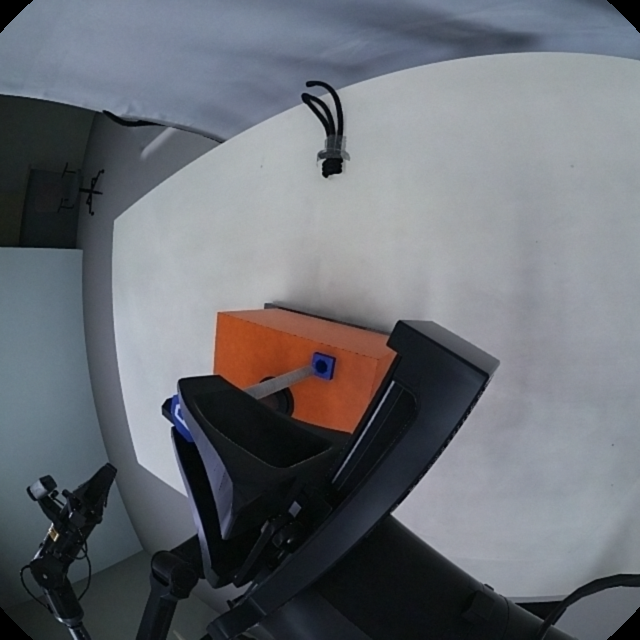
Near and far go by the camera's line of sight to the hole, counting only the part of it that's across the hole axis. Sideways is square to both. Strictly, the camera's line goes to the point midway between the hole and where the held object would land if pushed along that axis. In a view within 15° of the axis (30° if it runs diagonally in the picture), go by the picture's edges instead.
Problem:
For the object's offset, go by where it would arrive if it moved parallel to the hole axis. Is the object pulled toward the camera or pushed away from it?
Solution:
pushed
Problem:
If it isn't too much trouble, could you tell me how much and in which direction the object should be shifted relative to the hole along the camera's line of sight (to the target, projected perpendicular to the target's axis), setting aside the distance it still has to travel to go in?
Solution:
1.9 mm toward the camera
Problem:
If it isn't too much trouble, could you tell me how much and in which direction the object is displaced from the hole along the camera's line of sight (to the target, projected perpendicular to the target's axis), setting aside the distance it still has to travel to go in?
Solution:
1.9 mm away from the camera
